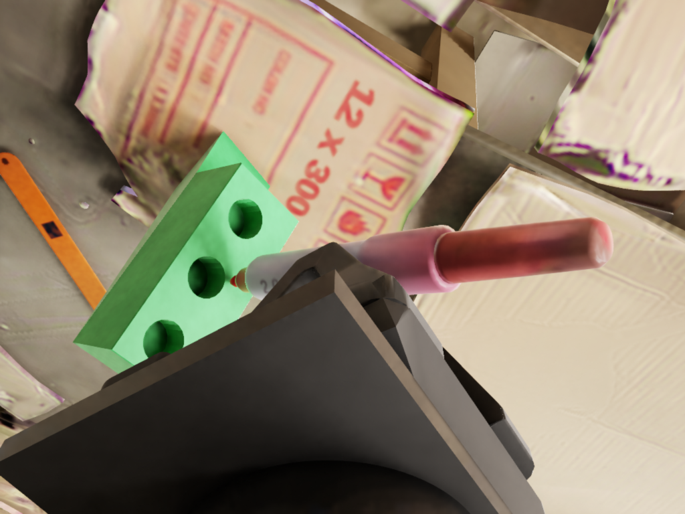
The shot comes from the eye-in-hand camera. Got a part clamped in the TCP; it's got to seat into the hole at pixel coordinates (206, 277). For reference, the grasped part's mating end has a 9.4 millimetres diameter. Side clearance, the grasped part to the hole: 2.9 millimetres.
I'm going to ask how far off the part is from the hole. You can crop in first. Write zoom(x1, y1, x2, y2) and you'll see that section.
zoom(170, 200, 320, 350)
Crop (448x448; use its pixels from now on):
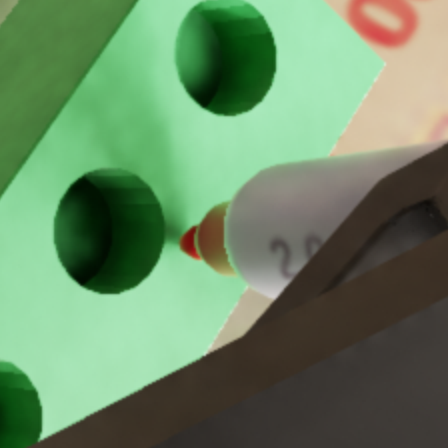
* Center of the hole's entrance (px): [110, 230]
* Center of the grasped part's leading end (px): [185, 244]
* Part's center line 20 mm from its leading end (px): [287, 232]
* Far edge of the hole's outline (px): [165, 231]
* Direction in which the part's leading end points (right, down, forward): [-0.71, 0.09, 0.70]
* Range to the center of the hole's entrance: 24.9 cm
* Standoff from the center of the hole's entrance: 0.9 mm
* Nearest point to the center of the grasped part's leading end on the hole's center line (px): [114, 230]
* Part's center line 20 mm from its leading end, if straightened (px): [279, 244]

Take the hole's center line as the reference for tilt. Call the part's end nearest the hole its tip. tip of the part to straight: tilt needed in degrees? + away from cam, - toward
+4°

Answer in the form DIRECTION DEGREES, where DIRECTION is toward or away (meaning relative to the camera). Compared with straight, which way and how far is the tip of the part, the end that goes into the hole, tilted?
toward 4

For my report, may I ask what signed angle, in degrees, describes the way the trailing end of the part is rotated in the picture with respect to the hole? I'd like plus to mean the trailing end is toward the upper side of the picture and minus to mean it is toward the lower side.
+4°

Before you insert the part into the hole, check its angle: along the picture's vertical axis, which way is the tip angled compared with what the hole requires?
Down

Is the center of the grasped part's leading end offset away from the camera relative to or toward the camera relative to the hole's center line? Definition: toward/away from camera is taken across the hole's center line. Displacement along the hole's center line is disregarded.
Away

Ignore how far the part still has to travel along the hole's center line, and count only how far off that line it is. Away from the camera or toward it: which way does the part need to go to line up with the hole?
toward
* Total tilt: 5°
